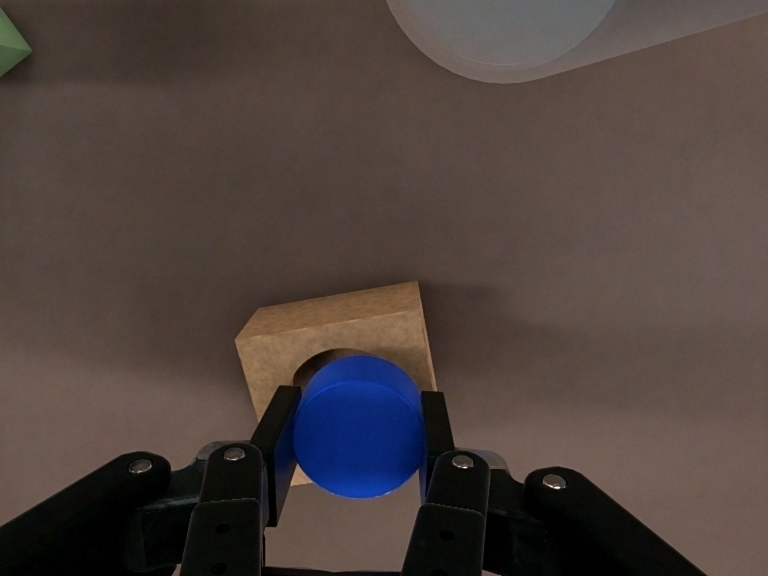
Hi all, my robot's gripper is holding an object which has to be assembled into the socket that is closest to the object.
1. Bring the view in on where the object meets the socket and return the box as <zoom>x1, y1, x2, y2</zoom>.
<zoom>220, 250, 470, 500</zoom>
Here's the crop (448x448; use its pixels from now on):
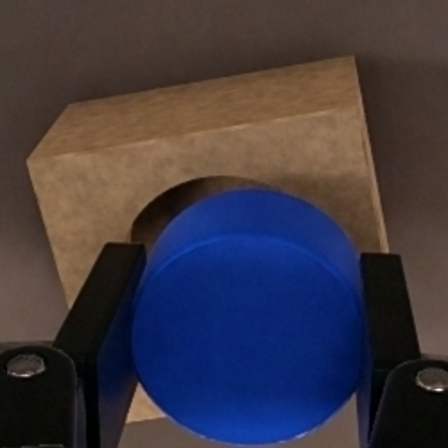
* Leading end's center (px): (254, 291)
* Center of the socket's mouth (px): (226, 274)
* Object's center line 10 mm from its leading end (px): (250, 321)
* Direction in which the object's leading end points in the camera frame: [0.03, -0.26, 0.97]
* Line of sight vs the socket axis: 30°
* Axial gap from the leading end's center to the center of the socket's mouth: 8.6 mm
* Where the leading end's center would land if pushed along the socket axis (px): (257, 266)
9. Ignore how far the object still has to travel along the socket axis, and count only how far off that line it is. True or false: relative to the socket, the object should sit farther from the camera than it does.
True
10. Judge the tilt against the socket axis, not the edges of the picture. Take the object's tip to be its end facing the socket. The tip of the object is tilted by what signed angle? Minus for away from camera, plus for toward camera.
-2°
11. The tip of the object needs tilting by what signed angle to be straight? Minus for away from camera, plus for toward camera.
+2°
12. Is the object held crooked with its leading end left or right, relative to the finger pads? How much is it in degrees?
0°
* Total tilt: 2°
